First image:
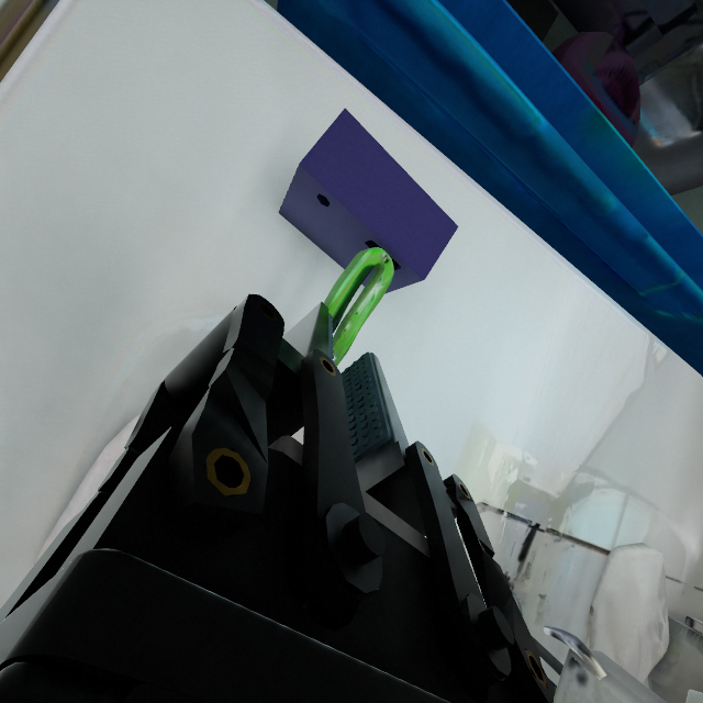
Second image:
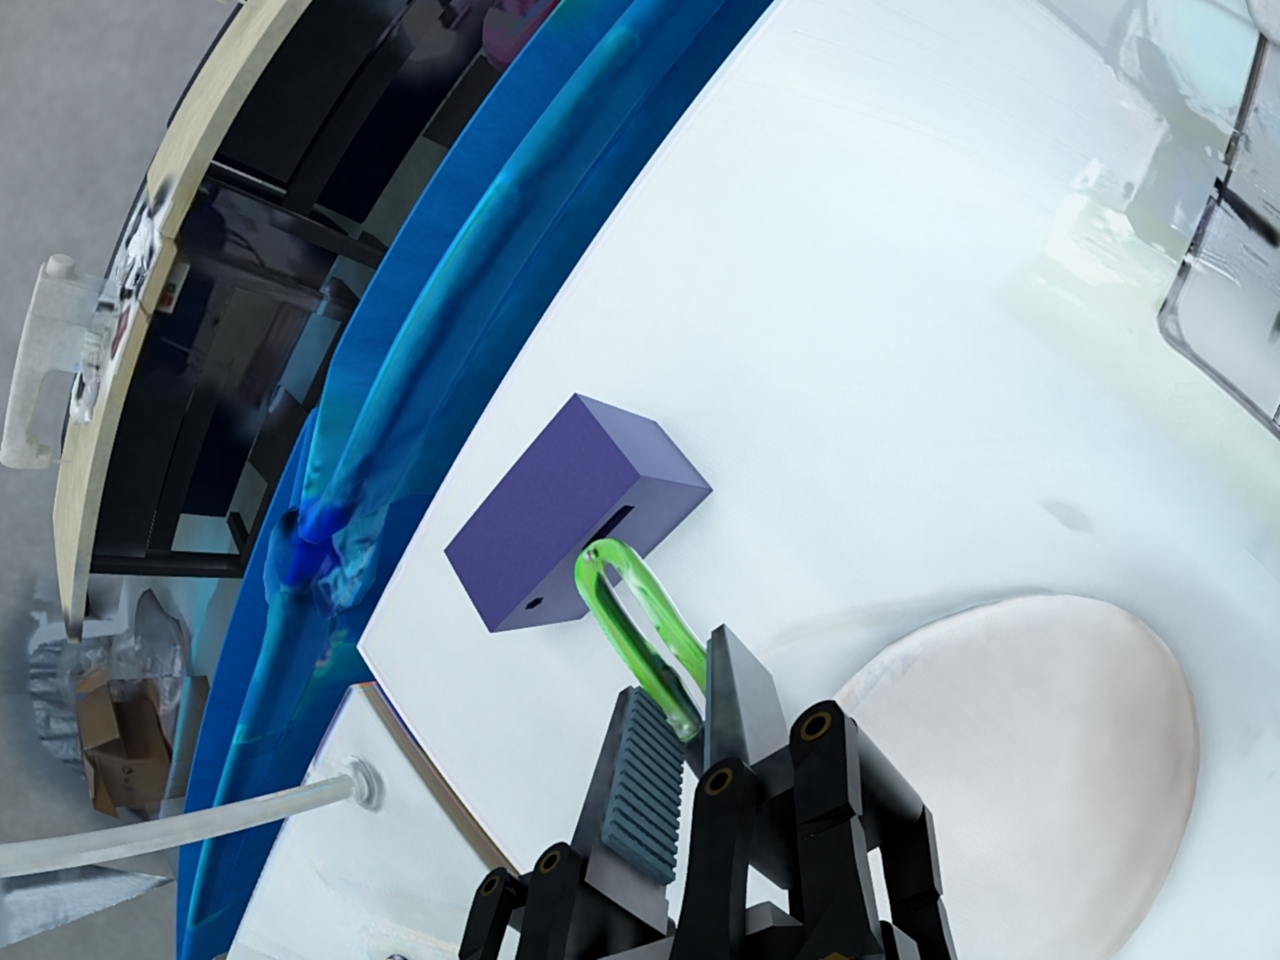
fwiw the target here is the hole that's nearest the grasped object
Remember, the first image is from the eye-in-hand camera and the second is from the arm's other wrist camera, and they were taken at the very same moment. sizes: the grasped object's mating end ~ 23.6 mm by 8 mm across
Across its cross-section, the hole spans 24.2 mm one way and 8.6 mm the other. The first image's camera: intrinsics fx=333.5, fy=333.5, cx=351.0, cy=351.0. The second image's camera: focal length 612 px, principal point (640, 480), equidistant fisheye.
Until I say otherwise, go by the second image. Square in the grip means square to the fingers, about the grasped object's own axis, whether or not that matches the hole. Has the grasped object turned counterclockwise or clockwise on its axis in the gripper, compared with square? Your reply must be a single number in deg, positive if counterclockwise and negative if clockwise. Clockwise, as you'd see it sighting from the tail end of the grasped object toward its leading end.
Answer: -8

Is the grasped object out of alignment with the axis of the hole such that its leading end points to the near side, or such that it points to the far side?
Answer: Far side

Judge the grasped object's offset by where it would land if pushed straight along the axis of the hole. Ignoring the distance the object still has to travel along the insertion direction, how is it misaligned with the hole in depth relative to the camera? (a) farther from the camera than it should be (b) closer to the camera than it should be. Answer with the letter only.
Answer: b

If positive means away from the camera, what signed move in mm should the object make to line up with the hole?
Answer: +10 mm

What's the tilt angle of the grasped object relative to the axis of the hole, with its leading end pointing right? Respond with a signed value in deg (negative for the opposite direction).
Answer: 1

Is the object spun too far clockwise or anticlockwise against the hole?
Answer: clockwise

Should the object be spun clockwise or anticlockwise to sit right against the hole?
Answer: anticlockwise
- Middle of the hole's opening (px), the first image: (383, 255)
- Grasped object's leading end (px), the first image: (384, 254)
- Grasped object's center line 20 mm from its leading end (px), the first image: (364, 283)
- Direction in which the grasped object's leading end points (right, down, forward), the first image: [0.51, -0.82, 0.27]
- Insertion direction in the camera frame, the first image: [0.54, -0.81, 0.22]
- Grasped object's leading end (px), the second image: (591, 548)
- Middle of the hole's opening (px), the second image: (607, 528)
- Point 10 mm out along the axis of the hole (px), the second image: (622, 550)
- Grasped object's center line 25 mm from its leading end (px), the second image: (631, 608)
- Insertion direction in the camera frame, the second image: [-0.56, -0.72, 0.40]
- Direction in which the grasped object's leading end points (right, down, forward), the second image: [-0.54, -0.71, 0.45]
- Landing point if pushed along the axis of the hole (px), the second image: (581, 533)
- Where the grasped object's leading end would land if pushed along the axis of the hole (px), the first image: (390, 245)
